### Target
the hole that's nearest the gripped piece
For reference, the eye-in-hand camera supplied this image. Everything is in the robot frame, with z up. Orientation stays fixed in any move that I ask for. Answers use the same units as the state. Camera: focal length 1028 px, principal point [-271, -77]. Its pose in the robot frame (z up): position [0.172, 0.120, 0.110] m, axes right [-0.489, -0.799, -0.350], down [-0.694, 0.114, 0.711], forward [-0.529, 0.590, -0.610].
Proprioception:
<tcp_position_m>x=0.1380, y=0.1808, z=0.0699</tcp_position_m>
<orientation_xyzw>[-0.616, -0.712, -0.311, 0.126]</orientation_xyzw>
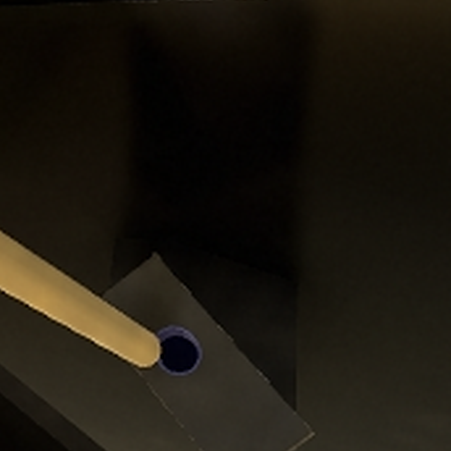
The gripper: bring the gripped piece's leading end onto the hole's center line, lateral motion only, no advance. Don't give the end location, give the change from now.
x=-0.0007, y=-0.0042, z=-0.0010
